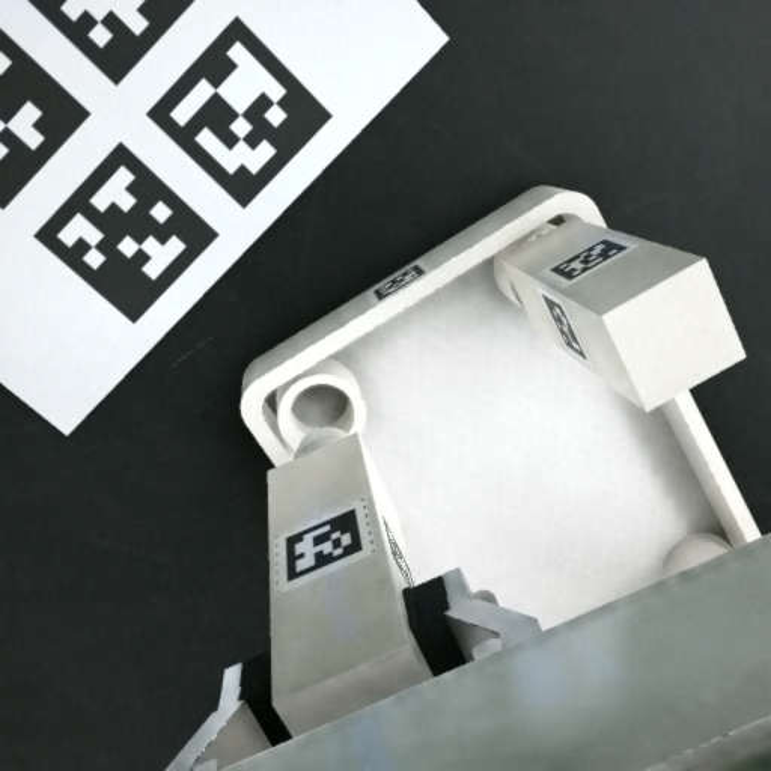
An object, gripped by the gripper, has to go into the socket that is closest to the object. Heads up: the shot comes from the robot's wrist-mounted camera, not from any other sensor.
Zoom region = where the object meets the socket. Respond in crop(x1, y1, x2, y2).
crop(210, 290, 490, 570)
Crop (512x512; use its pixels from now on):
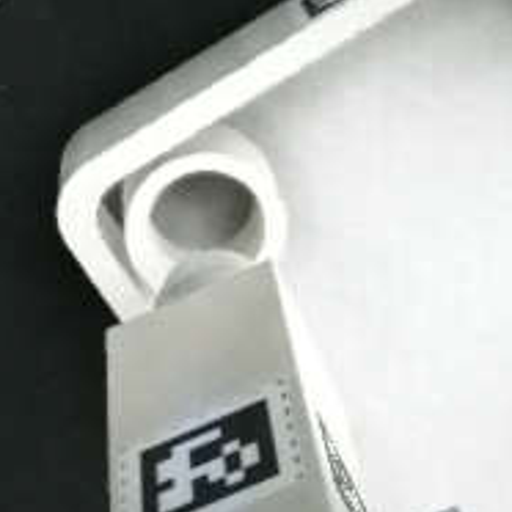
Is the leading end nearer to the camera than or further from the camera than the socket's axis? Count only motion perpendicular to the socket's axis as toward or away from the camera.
Further
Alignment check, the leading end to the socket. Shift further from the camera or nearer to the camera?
Nearer
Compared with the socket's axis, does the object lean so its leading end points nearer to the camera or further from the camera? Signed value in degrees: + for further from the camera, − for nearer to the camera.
-6
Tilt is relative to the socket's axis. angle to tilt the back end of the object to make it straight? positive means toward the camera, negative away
+6°
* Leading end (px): (214, 296)
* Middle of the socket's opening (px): (205, 228)
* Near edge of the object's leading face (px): (204, 247)
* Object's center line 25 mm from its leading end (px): (224, 362)
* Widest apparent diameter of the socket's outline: 120 px
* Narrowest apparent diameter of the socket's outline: 113 px
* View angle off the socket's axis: 19°
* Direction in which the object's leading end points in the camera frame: [-0.13, -0.38, 0.92]
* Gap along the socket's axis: 31 mm
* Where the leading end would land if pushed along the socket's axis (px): (204, 241)
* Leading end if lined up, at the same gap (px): (216, 282)
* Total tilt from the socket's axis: 6°
